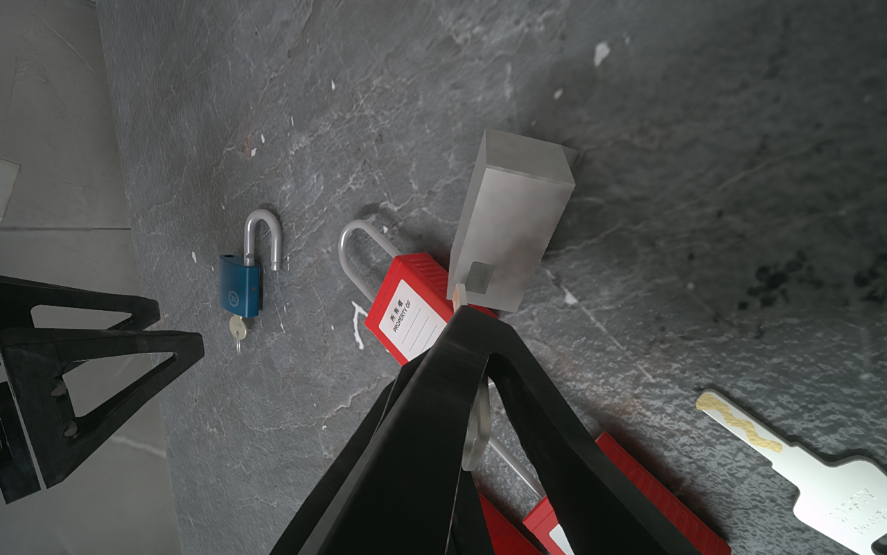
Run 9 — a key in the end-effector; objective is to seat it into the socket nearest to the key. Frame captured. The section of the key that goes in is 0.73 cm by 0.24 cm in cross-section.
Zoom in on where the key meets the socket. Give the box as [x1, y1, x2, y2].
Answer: [400, 210, 520, 330]
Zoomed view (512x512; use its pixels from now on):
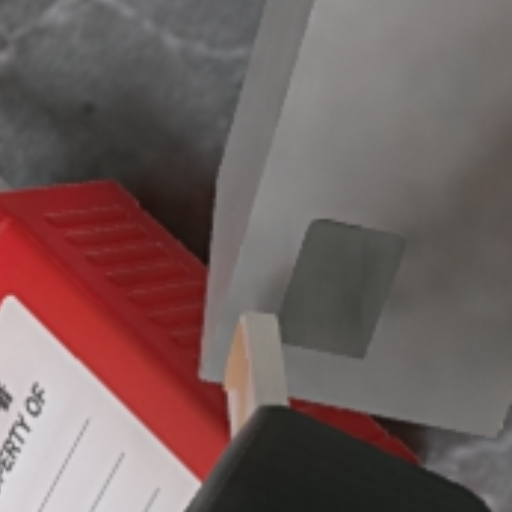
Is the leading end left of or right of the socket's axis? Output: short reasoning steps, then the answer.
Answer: Leading end at (249, 337), socket at (338, 290)
Gap along the axis ≈ 2.8 mm
Pushed straight in, it lands at (250, 311)
Its miss has a component of 86.6 px left
Scale that way ≈ 13.95 px/mm
Offset = 86.6 / 13.95 = 6.2 mm
Answer: Left
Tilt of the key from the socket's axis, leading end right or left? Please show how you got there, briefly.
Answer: Leading end at (249, 337)
10 mm back along its center line: (259, 434)
If it were straight, that would be at (243, 436)
The difference has a component of 16.9 px right
At about 14.99 px/mm, that's 16.9 / 14.99 = 1.1 mm
Its back end leans asin(1.1 / 10) = 6° that way, so its leading end points left
Answer: Left
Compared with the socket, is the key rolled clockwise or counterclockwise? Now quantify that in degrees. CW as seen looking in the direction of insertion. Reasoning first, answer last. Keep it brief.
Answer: Across its leading end, its midline runs from (232, 335) to (265, 339)
Matched to the socket, that would run from (233, 335) to (265, 339)
So it's rolled about 1° counterclockwise
Answer: Counterclockwise, 1°
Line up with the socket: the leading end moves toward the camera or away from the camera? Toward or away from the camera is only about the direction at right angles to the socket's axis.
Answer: Toward
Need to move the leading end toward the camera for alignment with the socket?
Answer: Yes
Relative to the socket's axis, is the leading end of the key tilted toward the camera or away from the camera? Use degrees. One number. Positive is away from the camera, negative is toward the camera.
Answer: +1
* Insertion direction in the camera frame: [0.07, -0.64, 0.76]
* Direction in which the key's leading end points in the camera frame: [-0.04, -0.63, 0.78]
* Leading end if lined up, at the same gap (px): (338, 316)
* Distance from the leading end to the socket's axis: 6.6 mm
